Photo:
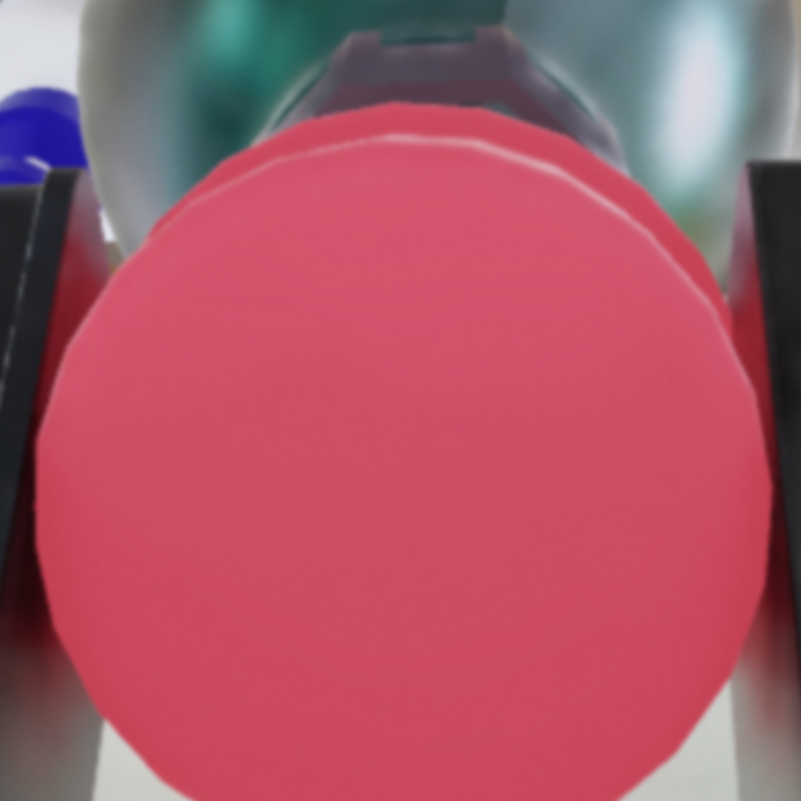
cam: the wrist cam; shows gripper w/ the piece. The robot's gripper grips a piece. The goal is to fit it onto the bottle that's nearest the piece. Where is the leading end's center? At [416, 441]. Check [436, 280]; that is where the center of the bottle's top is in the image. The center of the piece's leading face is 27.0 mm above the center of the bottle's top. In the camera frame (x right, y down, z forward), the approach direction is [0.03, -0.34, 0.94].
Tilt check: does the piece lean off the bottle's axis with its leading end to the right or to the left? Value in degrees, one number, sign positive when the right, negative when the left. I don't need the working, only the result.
+1

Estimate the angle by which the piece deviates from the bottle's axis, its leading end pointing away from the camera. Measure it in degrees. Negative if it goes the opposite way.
+13

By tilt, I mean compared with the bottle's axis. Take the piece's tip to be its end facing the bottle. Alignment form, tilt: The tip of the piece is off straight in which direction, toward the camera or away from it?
The tip is off straight by 13° away from the camera.

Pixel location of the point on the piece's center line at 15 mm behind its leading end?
[403, 493]

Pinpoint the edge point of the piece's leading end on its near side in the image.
[433, 102]

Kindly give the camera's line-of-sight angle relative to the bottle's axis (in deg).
17 degrees

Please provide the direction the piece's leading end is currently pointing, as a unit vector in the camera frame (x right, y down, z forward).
[0.05, -0.12, 0.99]

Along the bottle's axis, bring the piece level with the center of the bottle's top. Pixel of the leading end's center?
[424, 279]

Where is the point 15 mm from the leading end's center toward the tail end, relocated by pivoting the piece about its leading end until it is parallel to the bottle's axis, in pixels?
[409, 568]
